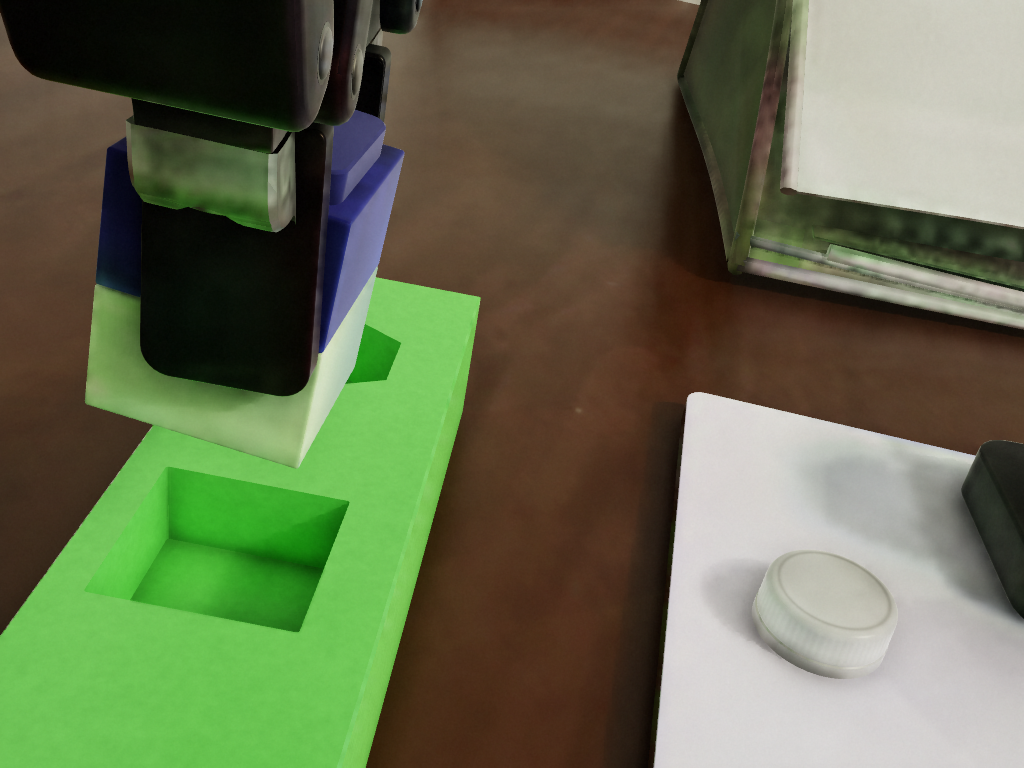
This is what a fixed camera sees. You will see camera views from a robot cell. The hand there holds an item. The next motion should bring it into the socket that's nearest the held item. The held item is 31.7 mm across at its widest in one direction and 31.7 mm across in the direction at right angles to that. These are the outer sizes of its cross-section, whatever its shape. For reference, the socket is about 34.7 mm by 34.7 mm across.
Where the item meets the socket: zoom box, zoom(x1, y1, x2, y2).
zoom(0, 178, 590, 768)
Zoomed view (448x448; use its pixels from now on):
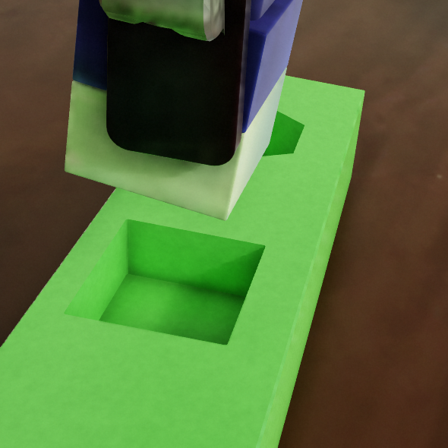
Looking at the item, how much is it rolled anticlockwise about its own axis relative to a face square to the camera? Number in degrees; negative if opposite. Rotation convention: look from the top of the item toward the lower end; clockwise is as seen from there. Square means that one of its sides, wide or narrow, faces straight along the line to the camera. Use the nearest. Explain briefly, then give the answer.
Across its lower end, its midline runs from (100, 133) to (249, 179)
Square to the camera, that would run from (93, 144) to (252, 169)
So it's rolled about 15° clockwise
So: -15
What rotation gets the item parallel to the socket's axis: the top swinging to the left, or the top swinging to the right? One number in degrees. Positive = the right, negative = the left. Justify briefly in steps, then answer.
Lower end at (175, 156)
10 mm back along its center line: (182, 115)
If it were straight, that would be at (176, 114)
The difference has a component of 5.9 px to the right
At about 5.21 px/mm, that's 5.9 / 5.21 = 1.1 mm
Its top leans asin(1.1 / 10) = 6° that way, so its lower end points to the left
So: -6
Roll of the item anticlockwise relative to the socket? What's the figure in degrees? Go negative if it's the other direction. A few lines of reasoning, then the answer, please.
Across its lower end, its midline runs from (100, 133) to (249, 179)
Matched to the socket, that would run from (99, 134) to (250, 178)
So it's rolled about 2° clockwise
So: -2
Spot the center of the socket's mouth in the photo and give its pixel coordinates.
(172, 276)
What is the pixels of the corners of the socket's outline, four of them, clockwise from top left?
(126, 218), (265, 245), (227, 345), (63, 313)
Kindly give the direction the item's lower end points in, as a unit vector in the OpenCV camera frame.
[-0.27, 0.83, 0.49]
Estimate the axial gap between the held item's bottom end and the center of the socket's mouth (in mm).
32.5
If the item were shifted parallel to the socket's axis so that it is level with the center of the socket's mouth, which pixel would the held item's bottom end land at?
(171, 279)
